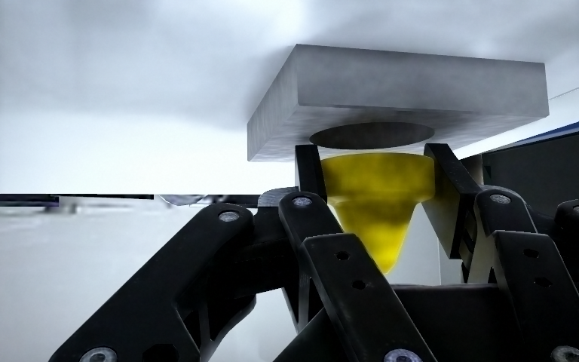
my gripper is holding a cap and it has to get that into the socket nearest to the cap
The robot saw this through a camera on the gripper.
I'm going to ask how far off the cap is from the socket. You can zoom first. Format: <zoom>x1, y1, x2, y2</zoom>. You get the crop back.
<zoom>280, 70, 490, 280</zoom>
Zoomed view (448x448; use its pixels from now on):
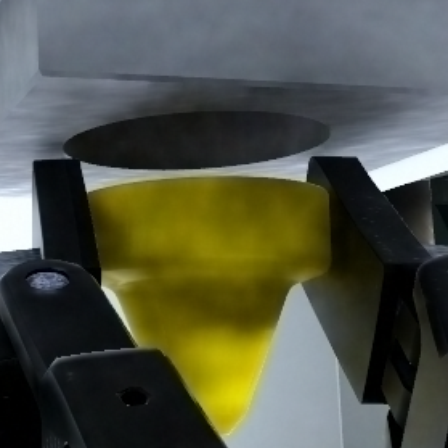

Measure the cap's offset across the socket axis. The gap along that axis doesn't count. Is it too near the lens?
No

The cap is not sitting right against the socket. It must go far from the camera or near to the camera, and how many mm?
Near to the camera, by 2.0 mm.
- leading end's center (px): [198, 199]
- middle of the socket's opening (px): [194, 144]
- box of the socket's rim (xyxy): [63, 110, 330, 170]
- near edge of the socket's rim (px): [192, 111]
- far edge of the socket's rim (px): [195, 169]
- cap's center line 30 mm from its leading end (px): [204, 398]
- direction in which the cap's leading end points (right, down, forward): [-0.01, -0.99, 0.13]
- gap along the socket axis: 8.2 mm
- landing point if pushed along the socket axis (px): [195, 146]
